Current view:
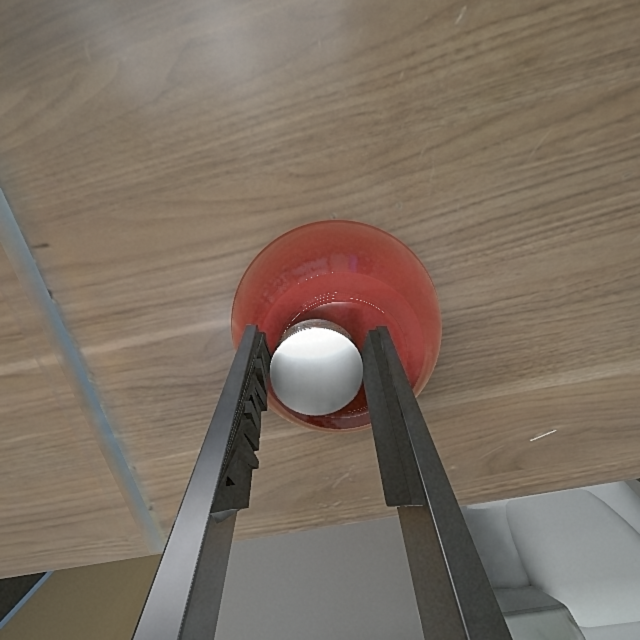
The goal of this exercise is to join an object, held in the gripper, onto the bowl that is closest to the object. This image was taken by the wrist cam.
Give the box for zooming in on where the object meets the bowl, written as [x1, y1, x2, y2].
[160, 140, 490, 470]
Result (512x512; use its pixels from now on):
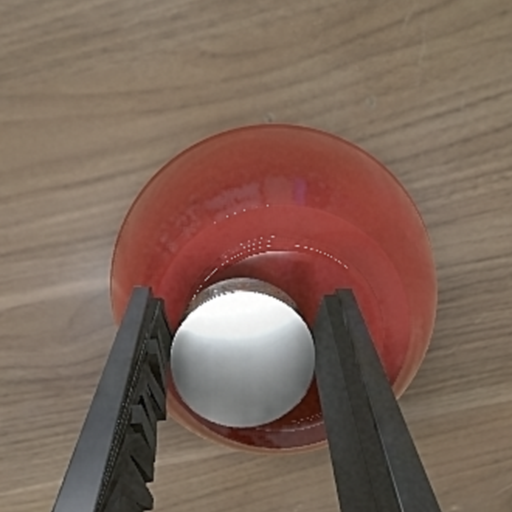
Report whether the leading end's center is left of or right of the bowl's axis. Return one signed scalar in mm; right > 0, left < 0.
-12
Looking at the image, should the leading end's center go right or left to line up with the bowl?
Right
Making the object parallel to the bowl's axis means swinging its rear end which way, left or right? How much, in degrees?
Left, 4°
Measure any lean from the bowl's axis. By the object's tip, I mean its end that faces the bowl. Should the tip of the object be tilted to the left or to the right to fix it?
The tip should be tilted to the right.
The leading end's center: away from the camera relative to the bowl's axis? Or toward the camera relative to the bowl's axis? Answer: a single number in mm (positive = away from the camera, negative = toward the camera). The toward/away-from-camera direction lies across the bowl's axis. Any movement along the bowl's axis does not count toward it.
-5
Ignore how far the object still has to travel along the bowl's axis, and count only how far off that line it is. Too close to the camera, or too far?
Too close.
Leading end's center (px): (242, 342)
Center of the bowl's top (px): (280, 339)
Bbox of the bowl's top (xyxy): [189, 247, 371, 420]
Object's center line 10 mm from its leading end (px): (243, 357)
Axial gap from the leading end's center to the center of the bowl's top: 11 mm
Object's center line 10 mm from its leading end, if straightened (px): (240, 357)
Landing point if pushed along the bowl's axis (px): (243, 328)
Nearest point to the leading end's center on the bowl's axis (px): (283, 354)
